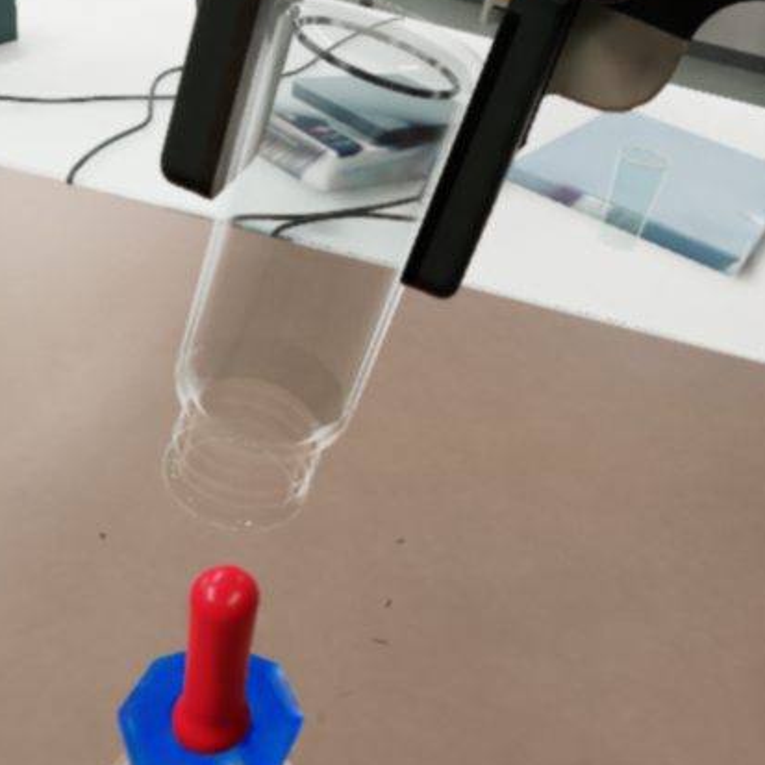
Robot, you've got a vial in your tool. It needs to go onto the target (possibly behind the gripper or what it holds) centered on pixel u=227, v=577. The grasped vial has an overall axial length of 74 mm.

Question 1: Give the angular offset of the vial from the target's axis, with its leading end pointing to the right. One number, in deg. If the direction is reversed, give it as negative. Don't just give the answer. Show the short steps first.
Leading end at (234, 480)
50 mm back along its center line: (327, 206)
If it were straight, that would be at (266, 190)
The difference has a component of 62.8 px to the right
At about 7.73 px/mm, that's 62.8 / 7.73 = 8.1 mm
Its upper end leans asin(8.1 / 50) = 9° that way, so its leading end points to the left
=> -9
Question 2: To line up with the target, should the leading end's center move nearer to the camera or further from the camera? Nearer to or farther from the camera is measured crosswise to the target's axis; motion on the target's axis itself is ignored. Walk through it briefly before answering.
Leading end at (234, 480), target at (227, 577)
Gap along the axis ≈ 27.6 mm
Pushed straight on, it lands at (222, 597)
Its miss has a component of 19.9 px nearer to the camera
Scale that way ≈ 4.23 px/mm
Offset = 19.9 / 4.23 = 4.7 mm
=> Further
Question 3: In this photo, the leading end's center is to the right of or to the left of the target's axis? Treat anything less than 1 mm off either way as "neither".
neither
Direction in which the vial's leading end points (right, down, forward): [-0.35, 0.78, 0.52]
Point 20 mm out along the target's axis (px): (236, 496)
